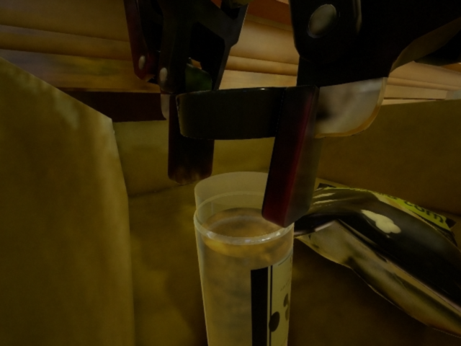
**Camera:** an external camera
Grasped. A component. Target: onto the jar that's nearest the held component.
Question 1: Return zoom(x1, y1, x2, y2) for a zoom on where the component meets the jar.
zoom(150, 40, 340, 230)
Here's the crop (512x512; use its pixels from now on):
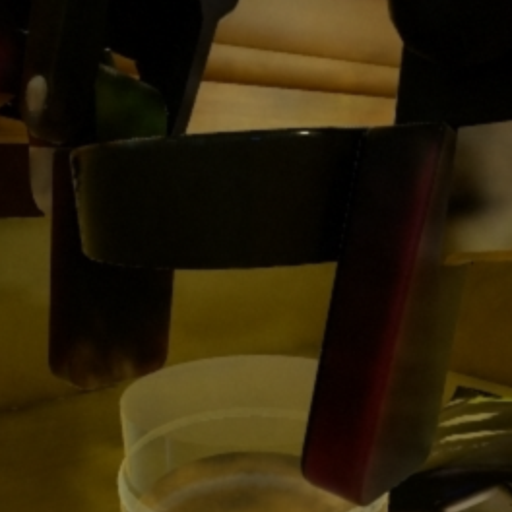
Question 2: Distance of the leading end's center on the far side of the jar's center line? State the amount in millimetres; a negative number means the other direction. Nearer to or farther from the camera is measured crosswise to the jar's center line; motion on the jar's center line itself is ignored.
-0.4
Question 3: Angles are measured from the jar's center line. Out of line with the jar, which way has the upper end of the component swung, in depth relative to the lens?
Toward the lens
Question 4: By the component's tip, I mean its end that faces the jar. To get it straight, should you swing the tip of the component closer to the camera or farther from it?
closer
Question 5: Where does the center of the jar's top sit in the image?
(248, 388)
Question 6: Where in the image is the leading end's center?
(246, 239)
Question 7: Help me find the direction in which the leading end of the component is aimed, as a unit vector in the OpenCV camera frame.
[0.05, 0.93, 0.36]
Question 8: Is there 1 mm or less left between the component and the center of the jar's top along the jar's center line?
No
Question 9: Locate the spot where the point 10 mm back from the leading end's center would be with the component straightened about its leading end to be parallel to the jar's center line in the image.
(244, 162)
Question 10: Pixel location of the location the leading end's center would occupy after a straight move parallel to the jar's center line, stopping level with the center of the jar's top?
(249, 388)
